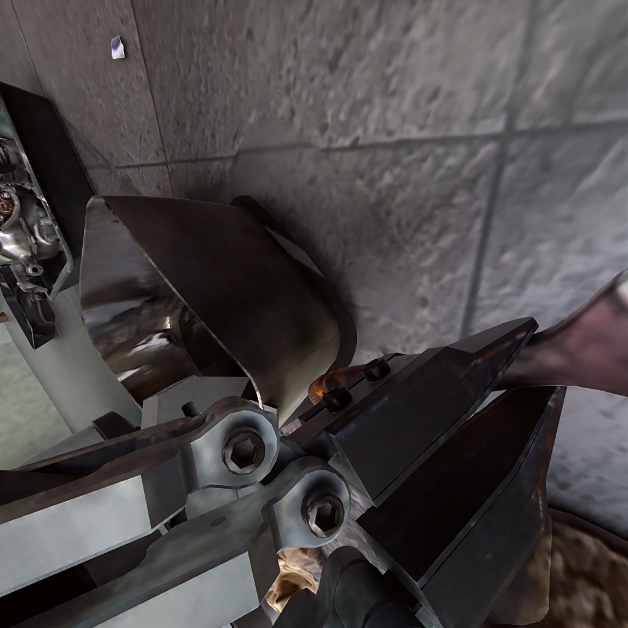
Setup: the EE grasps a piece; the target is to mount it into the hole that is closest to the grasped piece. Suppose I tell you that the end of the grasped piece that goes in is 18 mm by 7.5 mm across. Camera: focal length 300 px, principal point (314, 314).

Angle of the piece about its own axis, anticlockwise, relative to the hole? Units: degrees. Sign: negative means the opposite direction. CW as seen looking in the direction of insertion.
+1
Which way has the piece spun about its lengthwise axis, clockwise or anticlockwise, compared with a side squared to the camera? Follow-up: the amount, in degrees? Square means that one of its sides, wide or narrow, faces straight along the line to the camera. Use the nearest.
26 degrees anticlockwise
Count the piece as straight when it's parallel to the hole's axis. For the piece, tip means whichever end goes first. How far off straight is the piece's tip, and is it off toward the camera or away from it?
7°, away from the camera
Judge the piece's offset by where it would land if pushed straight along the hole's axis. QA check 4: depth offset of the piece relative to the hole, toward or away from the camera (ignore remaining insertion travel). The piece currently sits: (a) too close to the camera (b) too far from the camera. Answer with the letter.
a
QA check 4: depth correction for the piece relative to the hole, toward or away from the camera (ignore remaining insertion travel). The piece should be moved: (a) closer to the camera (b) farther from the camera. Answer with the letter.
b
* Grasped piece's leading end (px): (314, 395)
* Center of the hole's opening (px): (193, 414)
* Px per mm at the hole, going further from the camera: 1.1
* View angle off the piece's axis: 33 degrees
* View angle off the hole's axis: 19 degrees
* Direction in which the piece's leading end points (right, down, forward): [-0.54, 0.30, 0.78]
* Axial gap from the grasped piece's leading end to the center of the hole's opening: 172.7 mm
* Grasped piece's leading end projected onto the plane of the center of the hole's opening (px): (189, 415)
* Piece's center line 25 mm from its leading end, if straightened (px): (351, 389)
